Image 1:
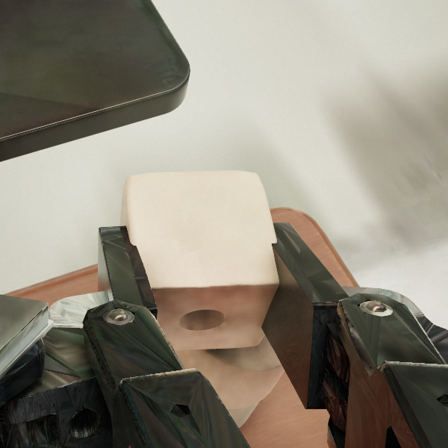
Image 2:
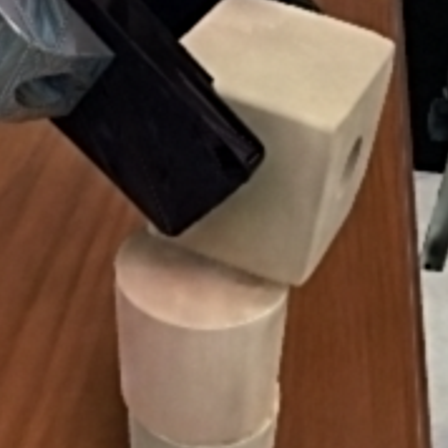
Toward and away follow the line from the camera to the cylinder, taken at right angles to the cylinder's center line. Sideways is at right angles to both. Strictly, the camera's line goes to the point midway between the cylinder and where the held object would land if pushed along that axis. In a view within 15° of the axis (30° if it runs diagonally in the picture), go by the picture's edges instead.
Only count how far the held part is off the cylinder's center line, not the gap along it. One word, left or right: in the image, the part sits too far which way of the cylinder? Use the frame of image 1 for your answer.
left
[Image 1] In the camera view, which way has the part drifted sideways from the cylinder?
To the left
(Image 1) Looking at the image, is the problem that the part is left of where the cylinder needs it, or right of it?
It's left of it.
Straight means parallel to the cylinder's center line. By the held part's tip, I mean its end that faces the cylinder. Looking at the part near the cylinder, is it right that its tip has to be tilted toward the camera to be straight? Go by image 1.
No
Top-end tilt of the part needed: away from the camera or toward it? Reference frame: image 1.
The top end needs tilting 2° toward the camera.
